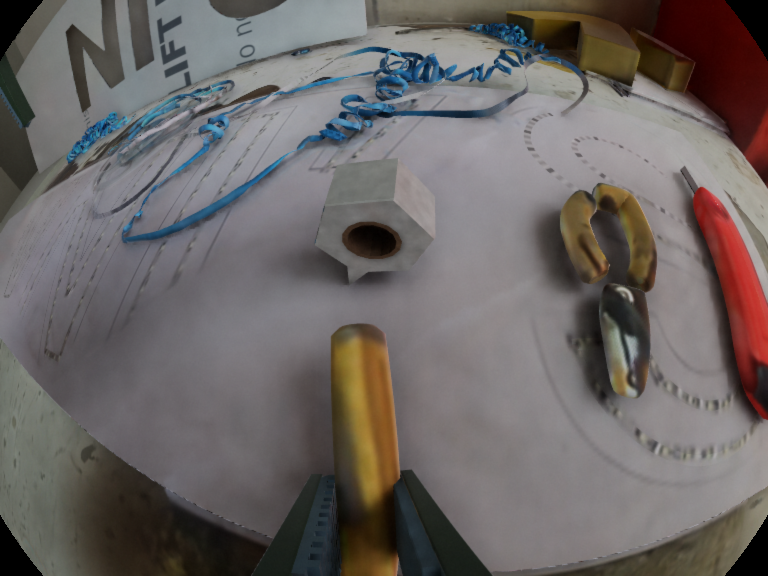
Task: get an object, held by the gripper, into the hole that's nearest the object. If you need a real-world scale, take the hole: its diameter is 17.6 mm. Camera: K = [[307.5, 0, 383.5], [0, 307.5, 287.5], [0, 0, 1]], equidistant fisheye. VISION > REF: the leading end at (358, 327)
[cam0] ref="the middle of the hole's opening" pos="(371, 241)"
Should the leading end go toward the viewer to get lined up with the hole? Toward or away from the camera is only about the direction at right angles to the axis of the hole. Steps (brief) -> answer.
Leading end at (358, 327), hole at (371, 241)
Gap along the axis ≈ 33.5 mm
Pushed straight in, it lands at (371, 237)
Its miss has a component of 4.5 px toward the viewer
Scale that way ≈ 1.78 px/mm
Offset = 4.5 / 1.78 = 2.5 mm
Final answer: no
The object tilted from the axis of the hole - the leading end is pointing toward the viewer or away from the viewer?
toward
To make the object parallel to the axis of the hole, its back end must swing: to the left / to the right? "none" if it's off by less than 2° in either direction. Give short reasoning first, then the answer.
Leading end at (358, 327)
50 mm back along its center line: (363, 498)
If it were straight, that would be at (336, 504)
The difference has a component of 26.8 px to the right
At about 3.78 px/mm, that's 26.8 / 3.78 = 7.1 mm
Its back end leans asin(7.1 / 50) = 8° that way, so its leading end points to the left
Final answer: left
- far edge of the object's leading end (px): (357, 332)
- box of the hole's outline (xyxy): [347, 225, 396, 256]
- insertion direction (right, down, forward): [0.09, -0.86, 0.50]
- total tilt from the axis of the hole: 12°
